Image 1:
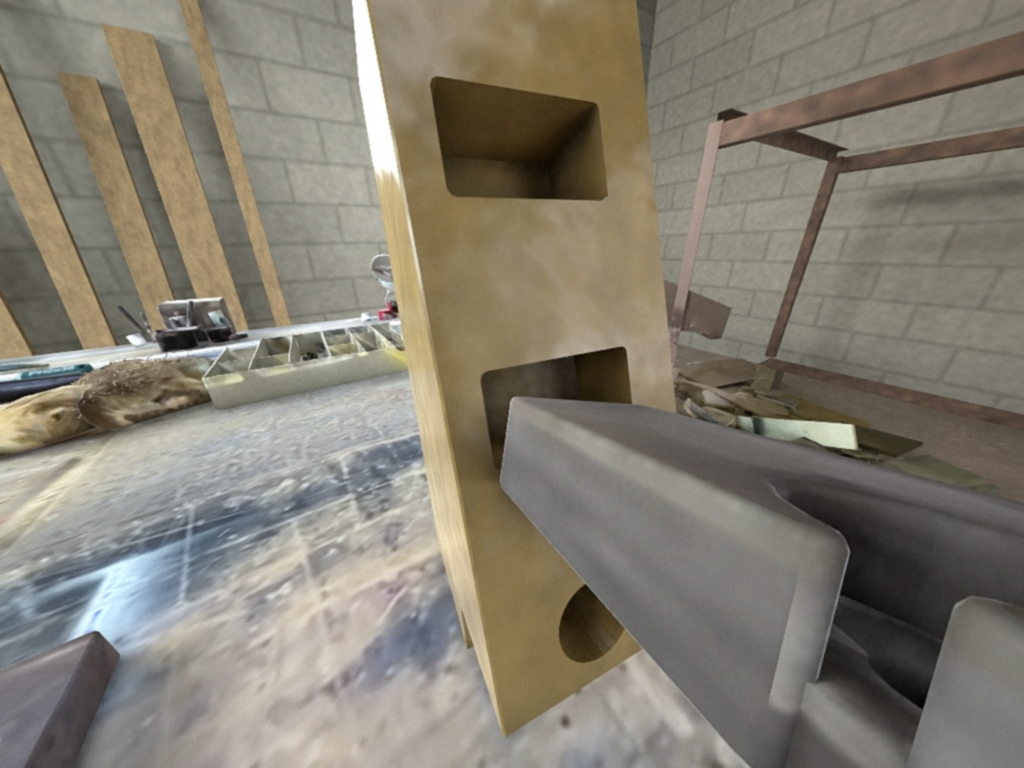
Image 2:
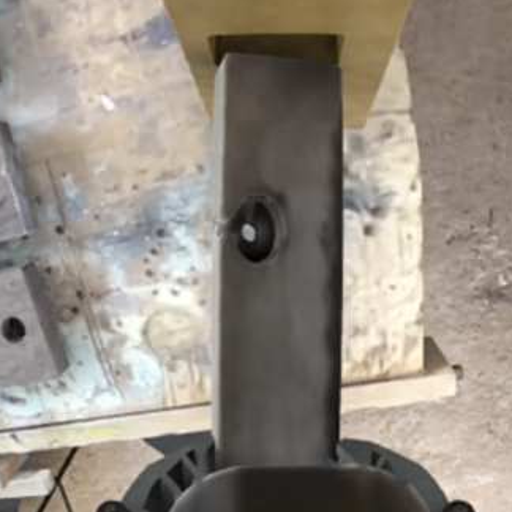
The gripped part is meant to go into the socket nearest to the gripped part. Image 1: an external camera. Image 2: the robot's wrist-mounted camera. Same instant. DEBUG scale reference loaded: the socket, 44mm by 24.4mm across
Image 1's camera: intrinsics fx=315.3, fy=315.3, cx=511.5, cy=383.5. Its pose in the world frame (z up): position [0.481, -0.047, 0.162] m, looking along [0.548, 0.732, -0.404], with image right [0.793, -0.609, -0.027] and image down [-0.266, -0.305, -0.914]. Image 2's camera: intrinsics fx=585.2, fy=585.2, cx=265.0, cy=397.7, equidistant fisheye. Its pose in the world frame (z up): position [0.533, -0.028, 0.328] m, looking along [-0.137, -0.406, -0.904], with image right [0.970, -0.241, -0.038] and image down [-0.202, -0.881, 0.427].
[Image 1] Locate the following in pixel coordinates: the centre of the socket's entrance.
[565, 403]

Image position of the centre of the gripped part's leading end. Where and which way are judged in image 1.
[572, 440]

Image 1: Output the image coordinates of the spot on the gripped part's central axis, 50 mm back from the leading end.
[813, 559]

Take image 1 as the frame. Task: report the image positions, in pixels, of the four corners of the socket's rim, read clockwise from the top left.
[478, 372], [625, 345], [635, 428], [495, 471]

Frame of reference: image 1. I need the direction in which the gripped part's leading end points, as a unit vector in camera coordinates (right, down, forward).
[-0.39, -0.12, 0.91]

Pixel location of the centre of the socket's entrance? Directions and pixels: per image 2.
[276, 50]

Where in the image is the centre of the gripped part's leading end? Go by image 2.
[275, 65]

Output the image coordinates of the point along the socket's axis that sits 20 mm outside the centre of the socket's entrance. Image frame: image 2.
[276, 102]

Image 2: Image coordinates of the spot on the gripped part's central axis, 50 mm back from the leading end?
[276, 200]

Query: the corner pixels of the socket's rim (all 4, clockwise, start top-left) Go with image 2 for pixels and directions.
[205, 35], [344, 34], [338, 65], [215, 66]

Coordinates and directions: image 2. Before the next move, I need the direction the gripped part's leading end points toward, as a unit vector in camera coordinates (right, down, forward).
[0.00, -0.98, -0.18]

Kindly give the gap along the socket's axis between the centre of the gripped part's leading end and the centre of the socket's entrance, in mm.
1.3 mm

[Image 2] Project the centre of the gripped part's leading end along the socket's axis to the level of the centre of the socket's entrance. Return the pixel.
[275, 62]

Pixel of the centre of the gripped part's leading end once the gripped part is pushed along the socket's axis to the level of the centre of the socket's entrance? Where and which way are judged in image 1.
[569, 439]

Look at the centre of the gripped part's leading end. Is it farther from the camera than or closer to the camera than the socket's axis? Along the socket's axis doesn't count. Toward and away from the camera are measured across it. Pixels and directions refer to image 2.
farther

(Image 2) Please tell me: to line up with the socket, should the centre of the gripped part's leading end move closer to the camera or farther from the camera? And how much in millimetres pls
closer, 9.7 mm

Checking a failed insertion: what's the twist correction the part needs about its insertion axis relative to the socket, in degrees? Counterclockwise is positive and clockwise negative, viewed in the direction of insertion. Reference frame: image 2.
15°

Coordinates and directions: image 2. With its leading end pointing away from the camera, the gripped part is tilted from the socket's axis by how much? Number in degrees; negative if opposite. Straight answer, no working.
-4

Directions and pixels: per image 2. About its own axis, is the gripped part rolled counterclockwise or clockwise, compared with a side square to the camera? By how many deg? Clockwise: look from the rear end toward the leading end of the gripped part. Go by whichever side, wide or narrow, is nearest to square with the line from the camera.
clockwise, 14 deg

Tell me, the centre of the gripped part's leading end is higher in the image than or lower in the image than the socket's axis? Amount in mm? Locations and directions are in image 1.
lower, 8.8 mm

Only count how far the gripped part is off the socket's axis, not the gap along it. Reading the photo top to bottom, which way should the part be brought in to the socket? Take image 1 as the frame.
Toward the top
